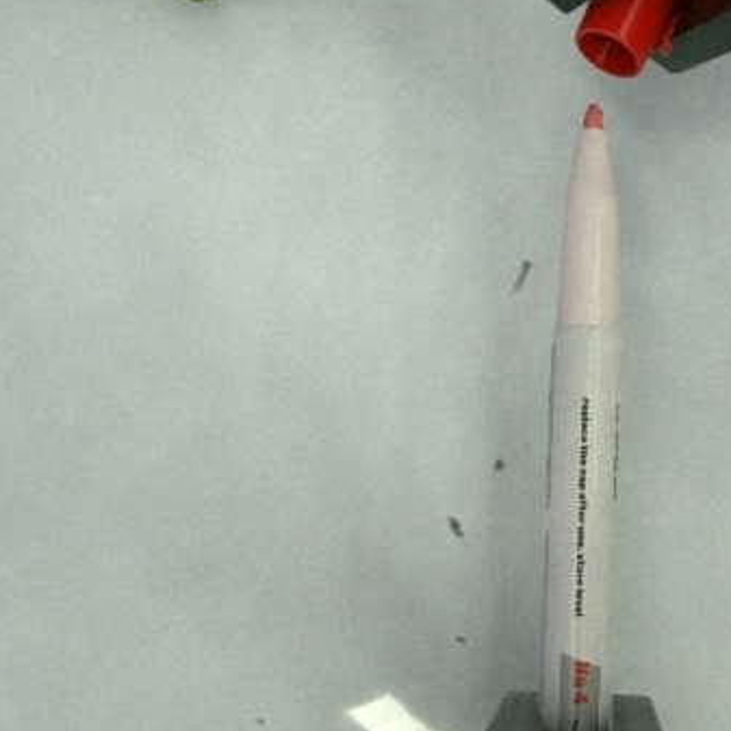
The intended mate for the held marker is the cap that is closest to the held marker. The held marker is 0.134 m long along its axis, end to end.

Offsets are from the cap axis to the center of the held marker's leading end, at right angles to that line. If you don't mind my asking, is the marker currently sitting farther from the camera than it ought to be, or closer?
farther

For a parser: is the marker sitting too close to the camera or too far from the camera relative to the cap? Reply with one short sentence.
It is too far from the camera.

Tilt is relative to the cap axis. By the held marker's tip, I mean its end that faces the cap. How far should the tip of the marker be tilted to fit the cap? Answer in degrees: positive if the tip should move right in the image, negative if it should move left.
+23°

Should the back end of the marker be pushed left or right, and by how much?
Left, 23°

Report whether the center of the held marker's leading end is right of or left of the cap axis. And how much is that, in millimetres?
right, 1.2 mm

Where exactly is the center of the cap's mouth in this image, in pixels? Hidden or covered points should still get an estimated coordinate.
x=608, y=54

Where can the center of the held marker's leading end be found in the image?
x=594, y=104

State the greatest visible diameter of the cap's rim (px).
65 px

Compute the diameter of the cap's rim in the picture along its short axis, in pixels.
32 px

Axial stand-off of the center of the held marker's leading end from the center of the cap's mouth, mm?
5.6 mm

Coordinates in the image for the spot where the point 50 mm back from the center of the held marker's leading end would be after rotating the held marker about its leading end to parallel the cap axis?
x=447, y=420

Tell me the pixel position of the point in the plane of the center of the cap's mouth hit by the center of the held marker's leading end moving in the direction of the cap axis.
x=610, y=70
